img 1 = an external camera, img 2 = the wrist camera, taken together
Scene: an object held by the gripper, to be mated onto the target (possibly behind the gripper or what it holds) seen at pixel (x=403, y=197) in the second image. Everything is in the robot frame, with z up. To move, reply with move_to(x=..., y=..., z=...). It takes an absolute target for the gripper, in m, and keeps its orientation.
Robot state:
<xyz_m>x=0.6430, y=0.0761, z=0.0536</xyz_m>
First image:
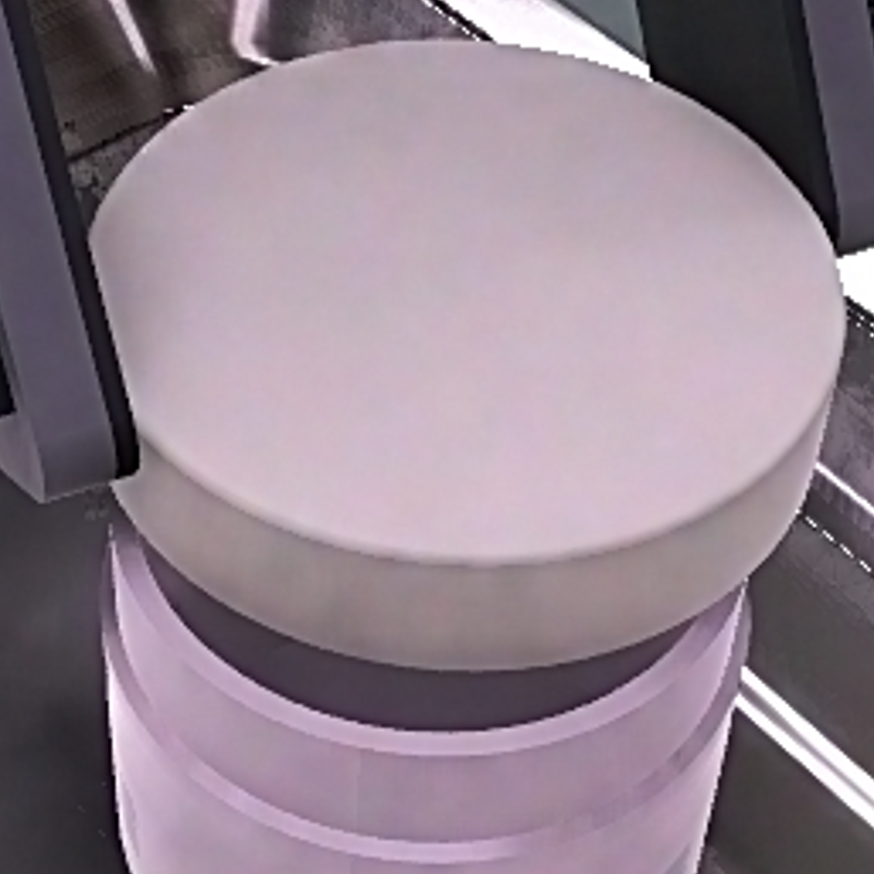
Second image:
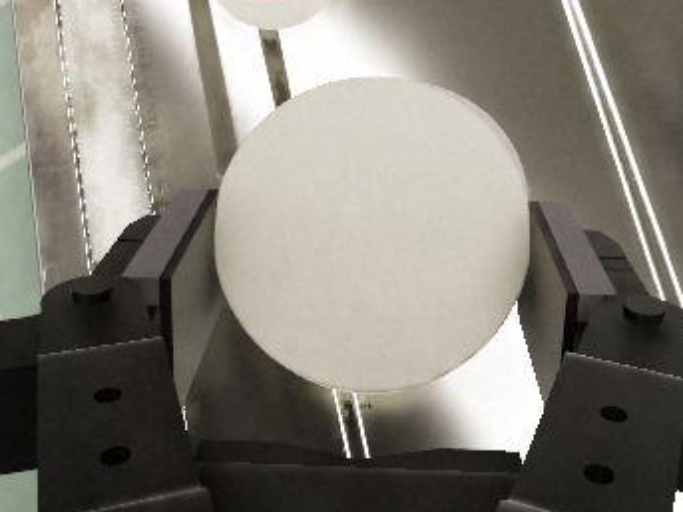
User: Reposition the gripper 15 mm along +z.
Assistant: move_to(x=0.6430, y=0.0761, z=0.0686)
